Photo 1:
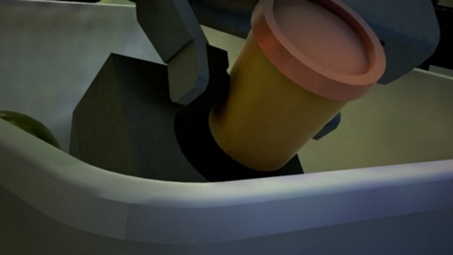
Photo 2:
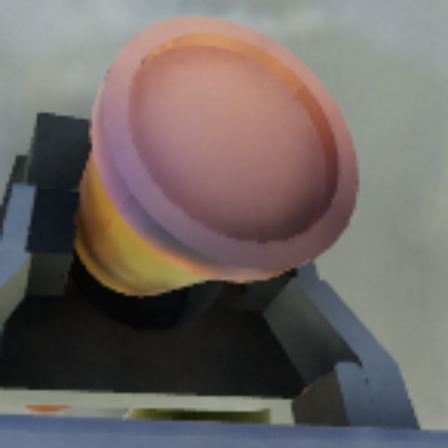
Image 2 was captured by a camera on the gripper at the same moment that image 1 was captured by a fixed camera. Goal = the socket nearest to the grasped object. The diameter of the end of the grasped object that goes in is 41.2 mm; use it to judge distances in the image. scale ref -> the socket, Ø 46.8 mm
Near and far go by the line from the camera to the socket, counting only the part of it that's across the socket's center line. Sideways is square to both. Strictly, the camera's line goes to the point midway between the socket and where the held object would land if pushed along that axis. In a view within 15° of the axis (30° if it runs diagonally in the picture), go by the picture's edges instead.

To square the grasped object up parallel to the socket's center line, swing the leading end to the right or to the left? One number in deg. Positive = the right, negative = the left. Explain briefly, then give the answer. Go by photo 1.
Leading end at [249, 134]
50 mm back along its center line: [318, 42]
If it were straight, that would be at [326, 45]
The difference has a component of 8.4 px to the left
At about 2.93 px/mm, that's 8.4 / 2.93 = 2.9 mm
Its back end leans asin(2.9 / 50) = 3° that way, so its leading end points to the right
=> -3
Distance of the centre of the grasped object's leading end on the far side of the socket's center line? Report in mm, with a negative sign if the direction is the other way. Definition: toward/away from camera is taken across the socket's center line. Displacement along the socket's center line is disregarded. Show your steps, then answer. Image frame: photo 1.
Photo 1: leading end at [249, 134], socket at [228, 145]
Photo 2: leading end at [137, 224], socket at [149, 234]
Let g be the gap along the axis, d the offset away from photo 1's camera, and s the offset to the right in photo 1
s ≈ 3.5 mm
In photo 1 it looks 8.0 mm out along the axis: 0.79 g + 0.62 d = 8.0
In photo 2 it looks 0.0 mm out along the axis: 0.43 g - 0.9 d + 0.09 s = 0.0
Solving: g = 7.2 mm, d = 3.8 mm
=> +3.8
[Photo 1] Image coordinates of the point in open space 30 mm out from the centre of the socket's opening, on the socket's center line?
[271, 94]
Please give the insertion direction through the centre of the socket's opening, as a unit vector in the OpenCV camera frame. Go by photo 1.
[-0.51, 0.61, 0.61]
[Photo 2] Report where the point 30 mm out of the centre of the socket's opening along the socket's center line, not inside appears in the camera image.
[187, 189]
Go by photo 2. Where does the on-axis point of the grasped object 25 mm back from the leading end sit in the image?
[174, 187]
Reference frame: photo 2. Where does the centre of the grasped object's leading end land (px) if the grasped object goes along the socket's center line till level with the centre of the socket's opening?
[130, 233]
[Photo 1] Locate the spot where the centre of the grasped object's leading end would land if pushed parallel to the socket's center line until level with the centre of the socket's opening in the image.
[239, 146]
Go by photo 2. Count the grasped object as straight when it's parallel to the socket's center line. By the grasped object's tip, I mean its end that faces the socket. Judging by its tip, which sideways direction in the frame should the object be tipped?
Right
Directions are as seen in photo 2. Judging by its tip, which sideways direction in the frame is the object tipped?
Left
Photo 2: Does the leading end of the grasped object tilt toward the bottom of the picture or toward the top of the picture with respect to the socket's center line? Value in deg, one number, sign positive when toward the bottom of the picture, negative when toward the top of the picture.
-1
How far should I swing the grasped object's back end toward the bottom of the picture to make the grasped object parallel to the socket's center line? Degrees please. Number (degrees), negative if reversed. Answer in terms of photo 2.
-1
